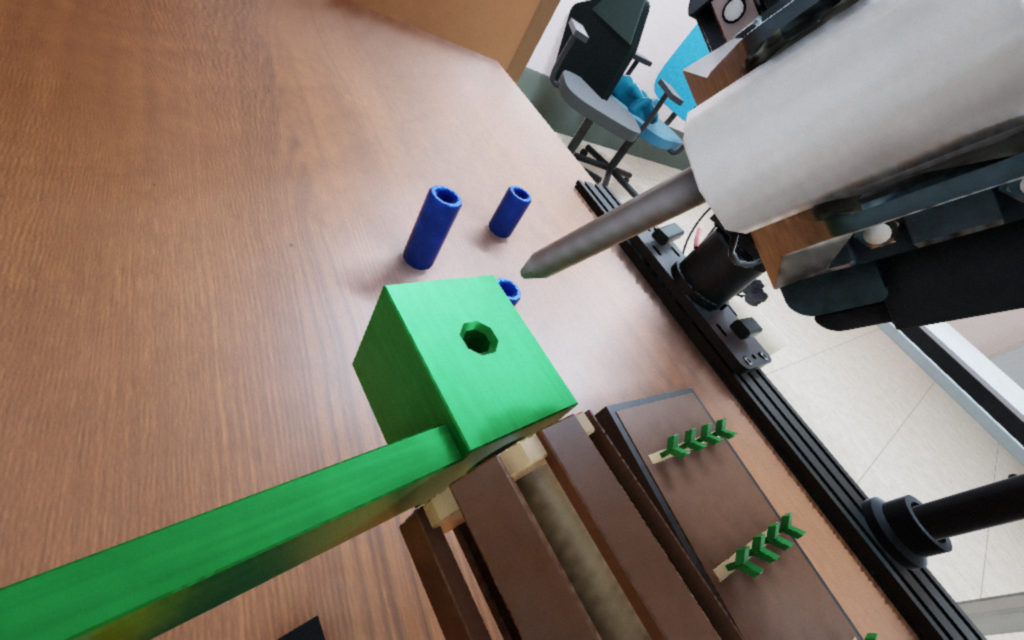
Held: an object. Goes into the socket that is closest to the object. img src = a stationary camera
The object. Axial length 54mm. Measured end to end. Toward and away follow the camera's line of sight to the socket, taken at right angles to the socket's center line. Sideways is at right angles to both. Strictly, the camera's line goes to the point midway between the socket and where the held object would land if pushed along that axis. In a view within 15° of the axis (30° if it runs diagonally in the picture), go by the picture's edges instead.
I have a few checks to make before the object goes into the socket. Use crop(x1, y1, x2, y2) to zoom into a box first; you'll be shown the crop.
crop(400, 60, 760, 420)
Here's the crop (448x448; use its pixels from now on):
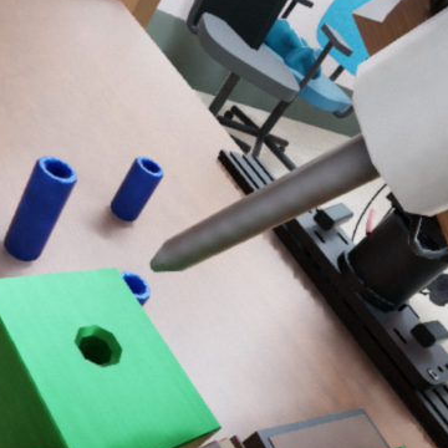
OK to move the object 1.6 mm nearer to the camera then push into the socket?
No. That move goes the wrong way. Tilt the object's top 21° to the left and 10° further from the camera, pivoting on its leading end. Shift the object 1.6 mm further from the camera. Then push it straight in.
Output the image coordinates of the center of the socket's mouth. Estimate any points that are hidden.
(98, 345)
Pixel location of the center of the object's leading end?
(153, 266)
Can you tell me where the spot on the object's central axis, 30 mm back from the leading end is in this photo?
(370, 155)
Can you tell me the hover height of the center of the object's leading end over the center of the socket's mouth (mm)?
19.5 mm
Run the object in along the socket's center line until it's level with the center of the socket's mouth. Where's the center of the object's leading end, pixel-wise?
(93, 350)
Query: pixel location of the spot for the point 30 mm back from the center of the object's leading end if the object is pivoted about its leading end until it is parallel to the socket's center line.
(301, 55)
